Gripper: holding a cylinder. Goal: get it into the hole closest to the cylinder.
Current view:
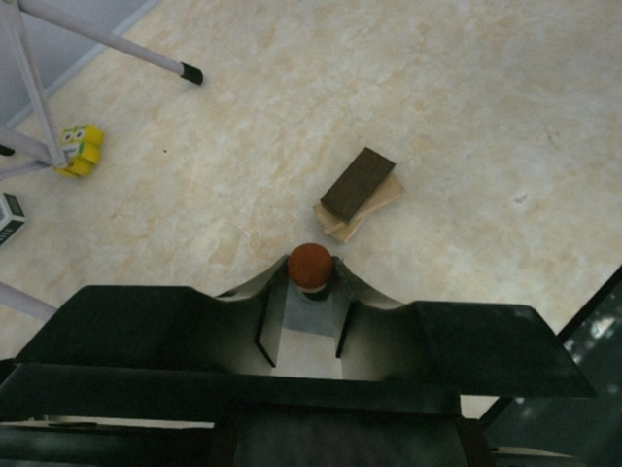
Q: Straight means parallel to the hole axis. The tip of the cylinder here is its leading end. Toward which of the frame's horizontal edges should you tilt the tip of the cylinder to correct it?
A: Toward the top edge

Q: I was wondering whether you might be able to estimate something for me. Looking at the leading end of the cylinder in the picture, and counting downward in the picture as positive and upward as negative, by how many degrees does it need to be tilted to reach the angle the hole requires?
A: -7°

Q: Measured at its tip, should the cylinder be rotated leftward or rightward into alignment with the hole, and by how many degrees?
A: Rightward, 9°

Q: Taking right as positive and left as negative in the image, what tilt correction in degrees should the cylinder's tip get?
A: 9°

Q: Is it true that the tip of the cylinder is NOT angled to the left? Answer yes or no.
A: no

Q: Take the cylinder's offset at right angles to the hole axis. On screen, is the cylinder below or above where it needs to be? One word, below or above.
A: above

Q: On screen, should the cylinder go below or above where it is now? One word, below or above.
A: below
